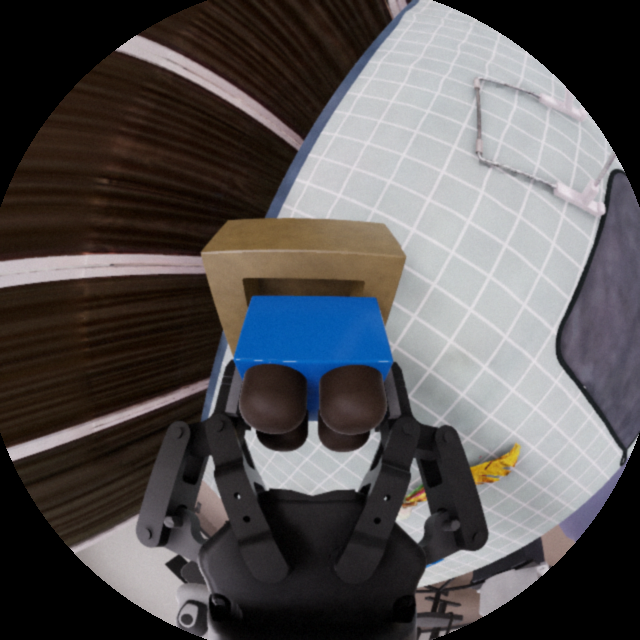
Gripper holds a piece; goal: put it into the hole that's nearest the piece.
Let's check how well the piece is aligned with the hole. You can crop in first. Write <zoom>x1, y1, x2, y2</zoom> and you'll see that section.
<zoom>190, 200, 490, 500</zoom>
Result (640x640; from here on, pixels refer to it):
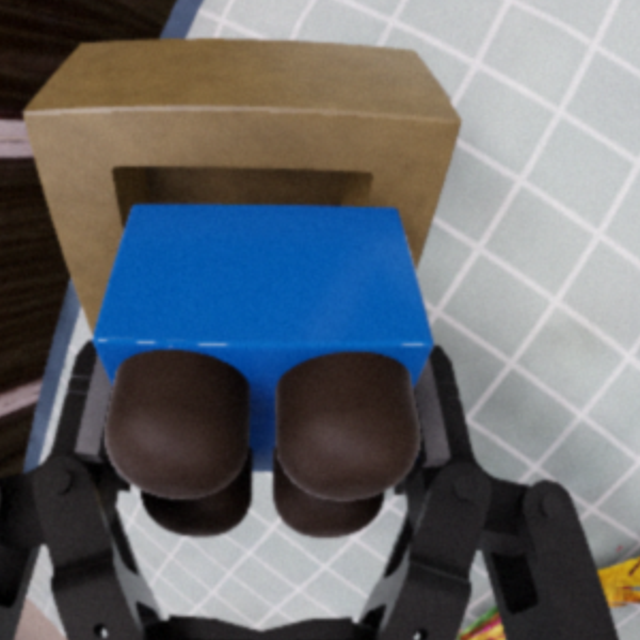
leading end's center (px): [264, 294]
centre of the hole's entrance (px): [241, 263]
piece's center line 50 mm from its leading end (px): [262, 474]
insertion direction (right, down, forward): [-0.02, -0.69, 0.72]
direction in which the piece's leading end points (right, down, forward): [-0.01, -0.70, 0.71]
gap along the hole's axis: 8.9 mm
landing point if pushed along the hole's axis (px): [264, 271]

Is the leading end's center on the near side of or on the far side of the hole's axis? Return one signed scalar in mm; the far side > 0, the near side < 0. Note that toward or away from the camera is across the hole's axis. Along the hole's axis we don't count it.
+2.8

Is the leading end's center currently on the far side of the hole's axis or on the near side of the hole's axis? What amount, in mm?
far side, 2.8 mm

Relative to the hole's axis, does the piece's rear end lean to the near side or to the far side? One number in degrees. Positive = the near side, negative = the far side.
-1

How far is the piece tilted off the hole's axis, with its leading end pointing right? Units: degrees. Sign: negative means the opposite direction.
0

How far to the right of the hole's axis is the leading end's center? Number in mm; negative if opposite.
+6.4

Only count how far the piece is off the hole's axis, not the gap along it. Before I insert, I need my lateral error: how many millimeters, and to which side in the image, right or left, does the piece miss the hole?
6.4 mm, right

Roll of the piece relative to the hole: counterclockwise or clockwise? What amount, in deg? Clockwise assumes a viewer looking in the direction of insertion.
counterclockwise, 1°

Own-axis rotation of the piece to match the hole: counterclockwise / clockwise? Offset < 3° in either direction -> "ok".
ok
